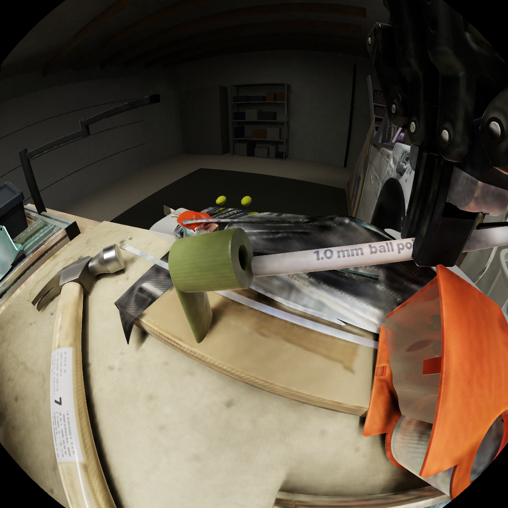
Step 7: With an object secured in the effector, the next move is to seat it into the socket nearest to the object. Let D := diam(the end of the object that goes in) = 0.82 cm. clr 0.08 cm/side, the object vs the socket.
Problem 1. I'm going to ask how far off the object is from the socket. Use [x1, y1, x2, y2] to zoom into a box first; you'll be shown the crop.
[220, 210, 320, 310]
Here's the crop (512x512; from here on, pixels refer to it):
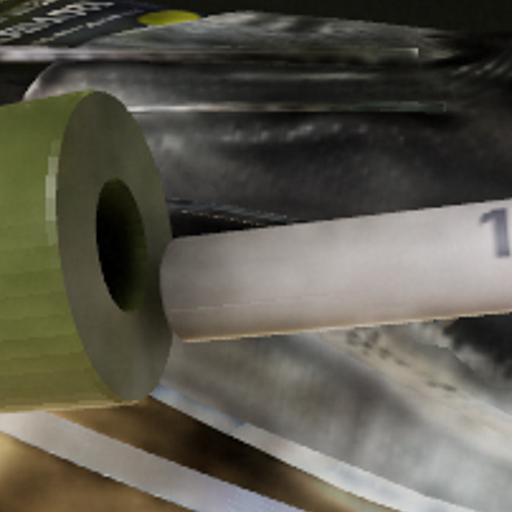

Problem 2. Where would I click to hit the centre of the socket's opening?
(123, 245)

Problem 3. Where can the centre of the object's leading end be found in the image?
(176, 290)

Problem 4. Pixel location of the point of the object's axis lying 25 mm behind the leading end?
(498, 257)

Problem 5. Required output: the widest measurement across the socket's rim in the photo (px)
136 px

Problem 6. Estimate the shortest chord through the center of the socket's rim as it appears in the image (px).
49 px

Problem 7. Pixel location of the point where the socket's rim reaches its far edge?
(146, 244)

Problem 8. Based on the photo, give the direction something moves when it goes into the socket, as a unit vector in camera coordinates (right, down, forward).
[-0.94, 0.13, 0.31]

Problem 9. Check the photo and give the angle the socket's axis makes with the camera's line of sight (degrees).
69 degrees

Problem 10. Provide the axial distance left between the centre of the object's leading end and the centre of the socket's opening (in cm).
0.10 cm

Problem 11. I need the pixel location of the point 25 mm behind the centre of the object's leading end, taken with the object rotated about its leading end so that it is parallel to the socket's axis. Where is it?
(497, 252)

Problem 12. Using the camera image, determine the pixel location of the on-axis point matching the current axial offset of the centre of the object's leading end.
(136, 243)

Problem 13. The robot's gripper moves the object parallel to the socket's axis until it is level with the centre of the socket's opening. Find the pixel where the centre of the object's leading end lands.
(164, 291)

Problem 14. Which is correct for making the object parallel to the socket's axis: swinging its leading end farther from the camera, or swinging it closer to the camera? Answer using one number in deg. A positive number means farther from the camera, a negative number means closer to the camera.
0

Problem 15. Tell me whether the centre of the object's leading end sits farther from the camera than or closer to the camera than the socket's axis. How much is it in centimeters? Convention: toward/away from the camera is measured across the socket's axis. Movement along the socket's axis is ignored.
Farther, 0.77 cm

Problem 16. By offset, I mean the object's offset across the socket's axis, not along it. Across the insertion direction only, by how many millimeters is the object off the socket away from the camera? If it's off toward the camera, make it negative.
+7.7 mm

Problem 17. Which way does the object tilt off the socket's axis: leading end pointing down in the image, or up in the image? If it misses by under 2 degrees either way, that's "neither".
neither
